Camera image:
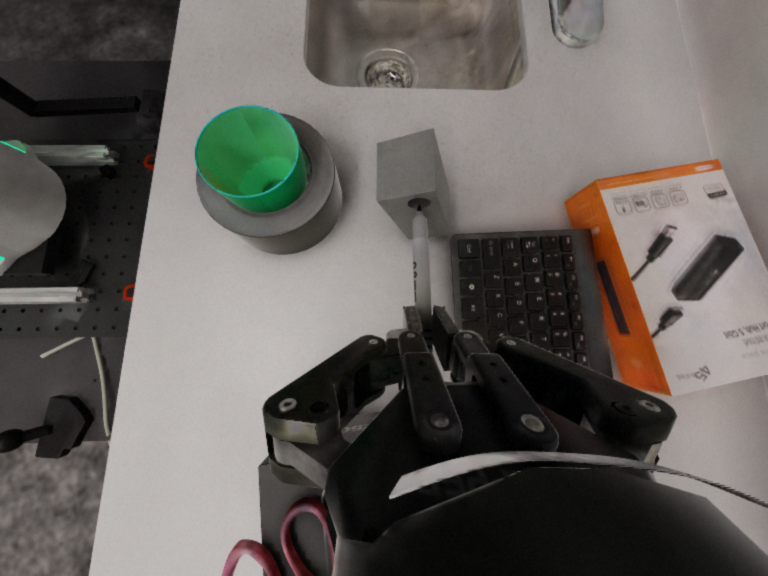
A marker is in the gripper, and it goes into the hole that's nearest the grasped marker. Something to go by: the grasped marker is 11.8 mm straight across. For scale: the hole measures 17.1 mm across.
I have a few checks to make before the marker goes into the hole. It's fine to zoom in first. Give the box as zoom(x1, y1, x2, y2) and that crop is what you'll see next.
zoom(370, 160, 470, 260)
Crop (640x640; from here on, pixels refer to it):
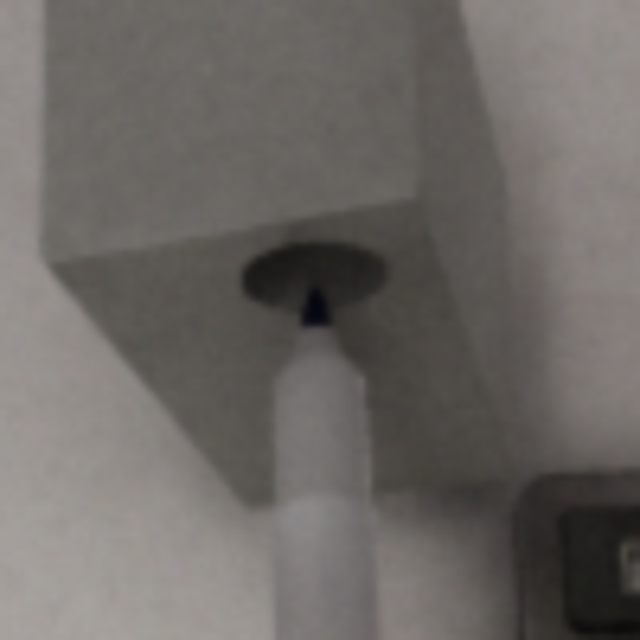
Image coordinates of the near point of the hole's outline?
[313, 241]
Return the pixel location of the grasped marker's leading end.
[314, 285]
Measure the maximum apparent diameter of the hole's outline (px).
147 px
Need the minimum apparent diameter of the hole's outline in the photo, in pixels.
70 px
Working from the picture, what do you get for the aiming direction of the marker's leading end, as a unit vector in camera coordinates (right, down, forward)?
[0.00, -0.96, 0.28]
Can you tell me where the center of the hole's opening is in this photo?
[314, 278]
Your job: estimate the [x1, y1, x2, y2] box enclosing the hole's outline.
[240, 241, 387, 312]
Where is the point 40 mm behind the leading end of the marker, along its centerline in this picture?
[326, 602]
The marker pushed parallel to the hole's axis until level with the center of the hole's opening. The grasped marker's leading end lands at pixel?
[314, 277]
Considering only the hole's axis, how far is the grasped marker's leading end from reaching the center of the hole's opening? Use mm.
1.0 mm
